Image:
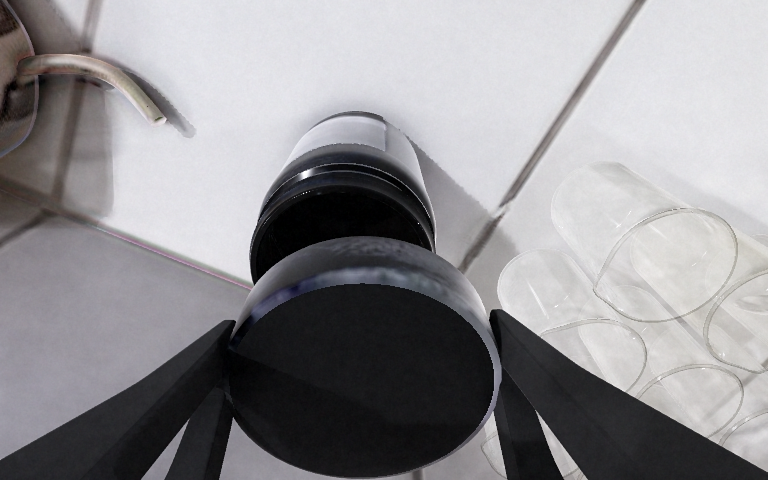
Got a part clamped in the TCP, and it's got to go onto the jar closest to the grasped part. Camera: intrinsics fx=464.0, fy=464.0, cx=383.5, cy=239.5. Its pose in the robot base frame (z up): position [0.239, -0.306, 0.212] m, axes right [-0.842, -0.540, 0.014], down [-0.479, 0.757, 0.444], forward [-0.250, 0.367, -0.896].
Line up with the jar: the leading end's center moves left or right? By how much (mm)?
7.8 mm left

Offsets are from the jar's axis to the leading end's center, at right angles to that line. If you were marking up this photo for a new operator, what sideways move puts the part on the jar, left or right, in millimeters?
Left, 7.8 mm

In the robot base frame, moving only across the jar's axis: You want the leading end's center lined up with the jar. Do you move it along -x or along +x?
+x

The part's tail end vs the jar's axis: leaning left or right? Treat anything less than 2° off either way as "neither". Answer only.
neither

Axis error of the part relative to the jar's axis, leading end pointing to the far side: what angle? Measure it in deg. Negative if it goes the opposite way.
-2

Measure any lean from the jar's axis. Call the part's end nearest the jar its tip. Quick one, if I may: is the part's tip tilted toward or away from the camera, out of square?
Toward

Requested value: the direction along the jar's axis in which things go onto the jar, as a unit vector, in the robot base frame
[0.00, 0.00, -1.00]

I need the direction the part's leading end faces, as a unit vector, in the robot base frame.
[0.02, -0.02, -1.00]

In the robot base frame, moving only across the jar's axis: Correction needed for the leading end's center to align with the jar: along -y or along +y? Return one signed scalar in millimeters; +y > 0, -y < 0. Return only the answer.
-0.5

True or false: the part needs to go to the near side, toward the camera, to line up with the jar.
True

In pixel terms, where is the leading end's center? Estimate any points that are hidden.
(364, 344)

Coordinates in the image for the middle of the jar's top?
(342, 272)

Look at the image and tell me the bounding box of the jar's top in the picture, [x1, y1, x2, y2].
[249, 185, 434, 345]

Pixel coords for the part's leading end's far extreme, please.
(355, 430)

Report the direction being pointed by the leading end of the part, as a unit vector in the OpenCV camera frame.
[-0.02, -0.47, 0.88]

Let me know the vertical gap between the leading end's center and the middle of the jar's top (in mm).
28.4

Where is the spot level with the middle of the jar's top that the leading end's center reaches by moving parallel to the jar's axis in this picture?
(366, 286)
